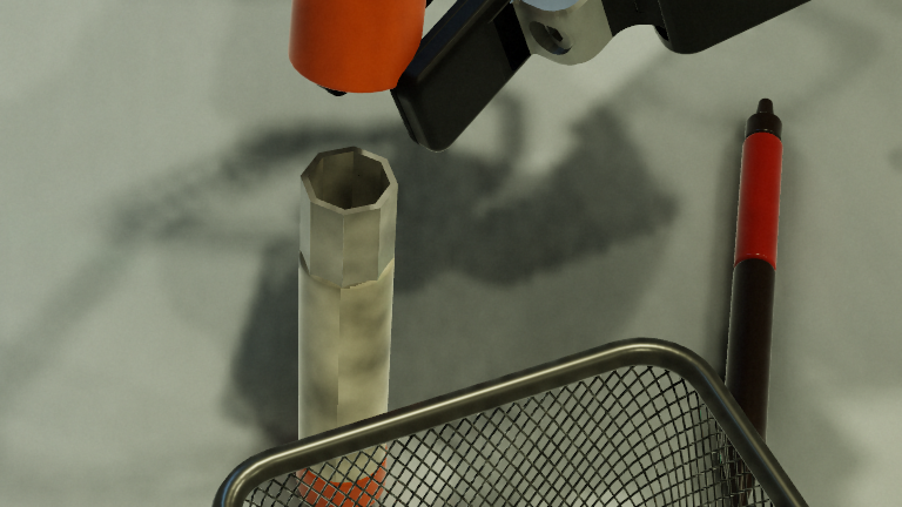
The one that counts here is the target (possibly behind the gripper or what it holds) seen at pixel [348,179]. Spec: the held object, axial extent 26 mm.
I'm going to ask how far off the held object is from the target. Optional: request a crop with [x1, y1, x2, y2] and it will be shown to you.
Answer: [90, 0, 510, 420]
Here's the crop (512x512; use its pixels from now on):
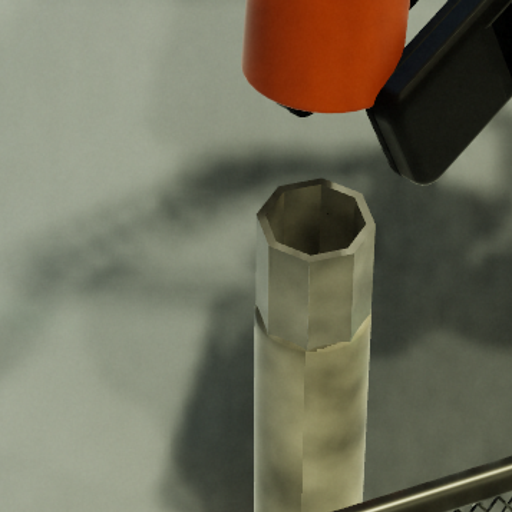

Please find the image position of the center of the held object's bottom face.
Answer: (320, 74)

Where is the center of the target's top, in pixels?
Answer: (315, 218)

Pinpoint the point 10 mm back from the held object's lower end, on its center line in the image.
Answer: (326, 16)

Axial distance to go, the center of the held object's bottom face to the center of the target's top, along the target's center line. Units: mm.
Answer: 36 mm

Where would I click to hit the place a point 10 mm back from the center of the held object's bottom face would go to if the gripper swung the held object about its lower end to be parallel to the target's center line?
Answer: (322, 24)

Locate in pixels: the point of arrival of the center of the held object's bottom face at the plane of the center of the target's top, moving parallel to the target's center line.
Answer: (315, 240)

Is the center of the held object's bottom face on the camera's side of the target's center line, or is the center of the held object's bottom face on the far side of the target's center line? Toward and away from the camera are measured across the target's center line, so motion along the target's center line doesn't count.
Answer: camera's side

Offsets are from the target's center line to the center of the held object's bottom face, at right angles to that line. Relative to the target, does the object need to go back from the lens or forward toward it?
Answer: Back from the lens, 5 mm.

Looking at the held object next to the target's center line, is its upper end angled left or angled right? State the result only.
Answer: right

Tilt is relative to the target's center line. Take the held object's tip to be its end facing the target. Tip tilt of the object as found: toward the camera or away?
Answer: As found, the tip is tilted 12° toward the camera.

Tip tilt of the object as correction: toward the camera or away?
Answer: As correction, the tip should be tilted 12° away from the camera.

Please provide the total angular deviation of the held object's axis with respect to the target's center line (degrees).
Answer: 12
